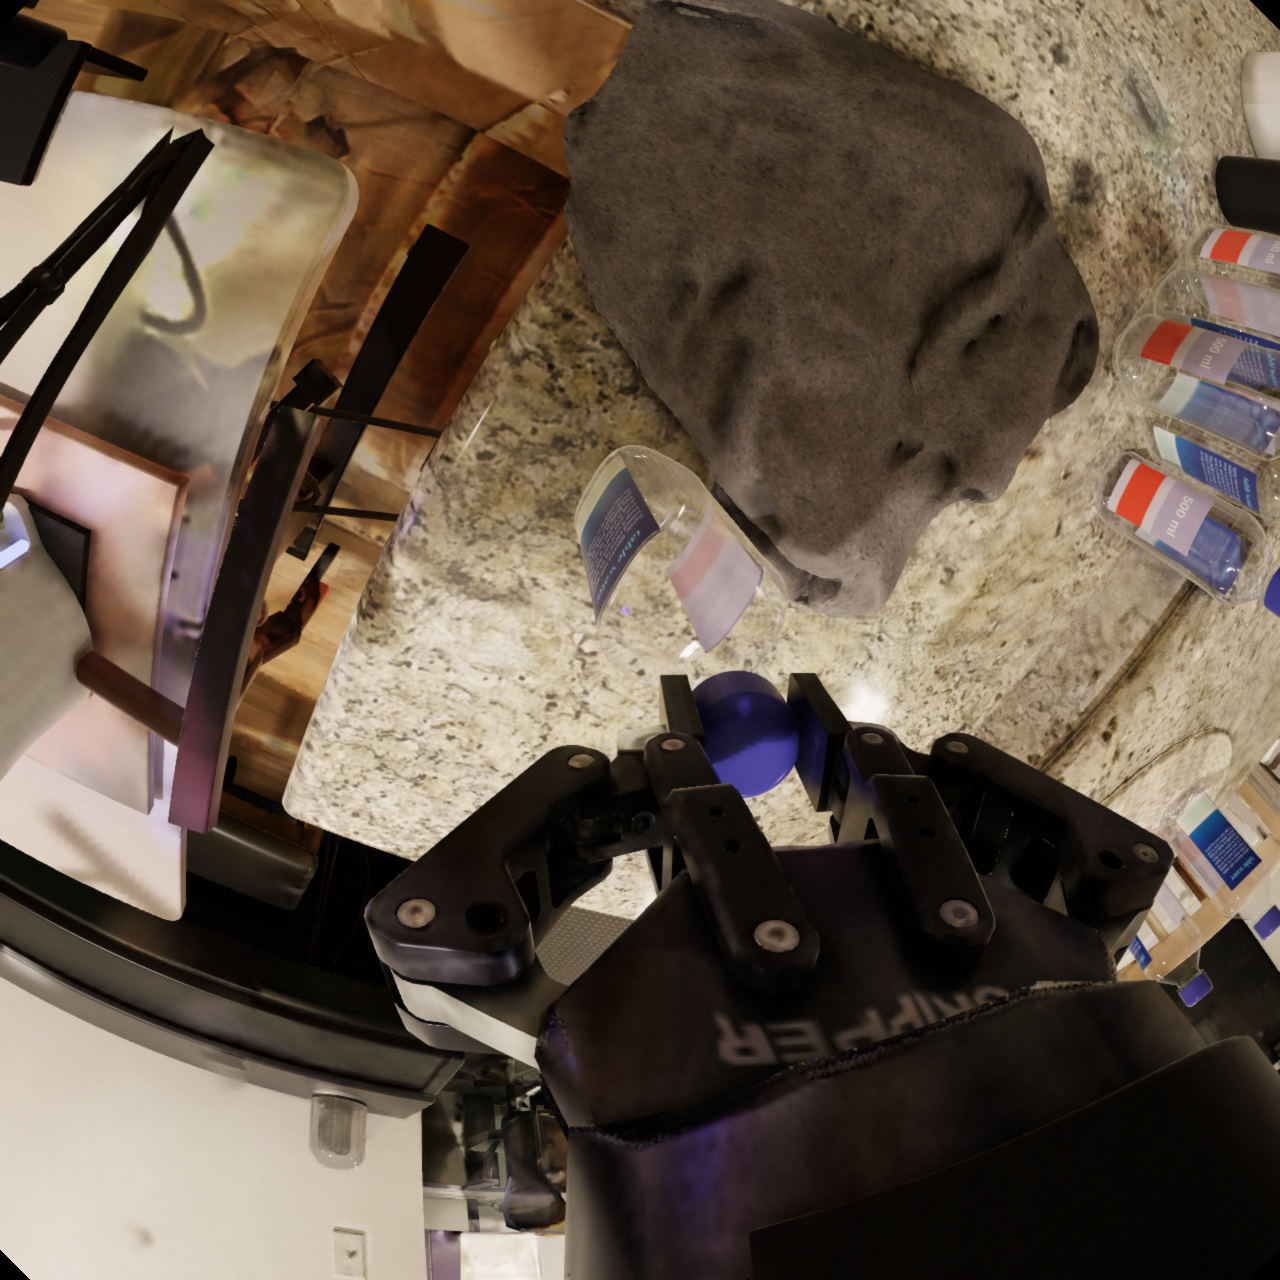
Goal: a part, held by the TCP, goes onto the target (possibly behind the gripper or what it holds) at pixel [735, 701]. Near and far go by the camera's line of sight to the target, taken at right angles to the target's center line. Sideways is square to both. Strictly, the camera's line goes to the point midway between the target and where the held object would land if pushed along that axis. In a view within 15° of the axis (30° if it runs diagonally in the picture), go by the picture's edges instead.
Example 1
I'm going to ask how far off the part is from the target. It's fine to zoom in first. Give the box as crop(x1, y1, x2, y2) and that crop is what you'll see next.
crop(640, 590, 860, 810)
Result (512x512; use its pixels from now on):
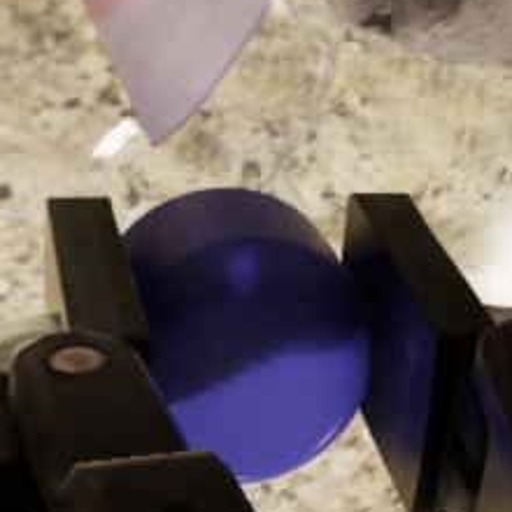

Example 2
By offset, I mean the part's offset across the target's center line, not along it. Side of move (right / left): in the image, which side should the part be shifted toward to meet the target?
Right

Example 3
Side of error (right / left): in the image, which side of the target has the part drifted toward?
Left

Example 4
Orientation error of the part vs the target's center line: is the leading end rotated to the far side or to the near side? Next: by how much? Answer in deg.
18° to the far side
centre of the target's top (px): (222, 259)
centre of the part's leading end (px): (216, 307)
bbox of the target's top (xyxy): [124, 177, 316, 336]
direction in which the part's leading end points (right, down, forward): [-0.04, -0.27, 0.96]
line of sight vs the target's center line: 42°
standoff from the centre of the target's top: 7.6 mm
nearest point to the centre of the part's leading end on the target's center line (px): (240, 298)
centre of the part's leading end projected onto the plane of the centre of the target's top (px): (199, 269)
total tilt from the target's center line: 18°
